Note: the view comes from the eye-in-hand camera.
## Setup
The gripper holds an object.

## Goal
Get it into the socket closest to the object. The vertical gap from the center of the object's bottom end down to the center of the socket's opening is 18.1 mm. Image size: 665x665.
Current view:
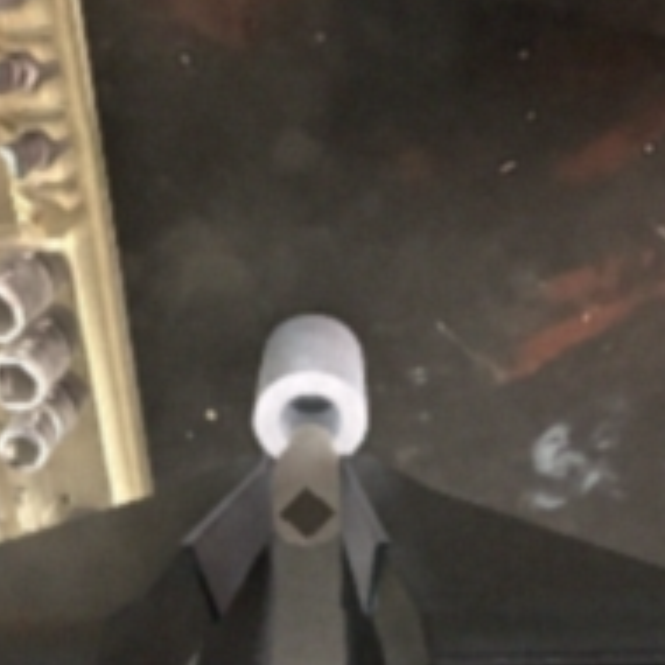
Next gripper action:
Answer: Swing the object's back end 7.2 degrees to the far side, pivoting on its leading end. Shift the object 0.0060 m to the far side. Then guide it straight in.

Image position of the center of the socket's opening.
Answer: [310, 422]

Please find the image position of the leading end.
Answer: [310, 443]

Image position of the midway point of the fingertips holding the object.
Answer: [308, 491]

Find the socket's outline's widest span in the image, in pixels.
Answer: 64 px

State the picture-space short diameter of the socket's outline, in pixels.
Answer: 55 px

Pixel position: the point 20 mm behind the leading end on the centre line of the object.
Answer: [308, 497]

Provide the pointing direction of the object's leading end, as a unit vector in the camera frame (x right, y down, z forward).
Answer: [-0.02, -0.39, 0.92]

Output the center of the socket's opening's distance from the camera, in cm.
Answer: 15.3 cm

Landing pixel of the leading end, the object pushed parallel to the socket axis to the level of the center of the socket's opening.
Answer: [312, 396]

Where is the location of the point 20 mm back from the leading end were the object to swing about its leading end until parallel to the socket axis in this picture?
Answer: [307, 510]

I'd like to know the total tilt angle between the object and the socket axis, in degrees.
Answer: 7.2 degrees

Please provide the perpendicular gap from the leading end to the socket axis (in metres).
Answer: 0.0060 m
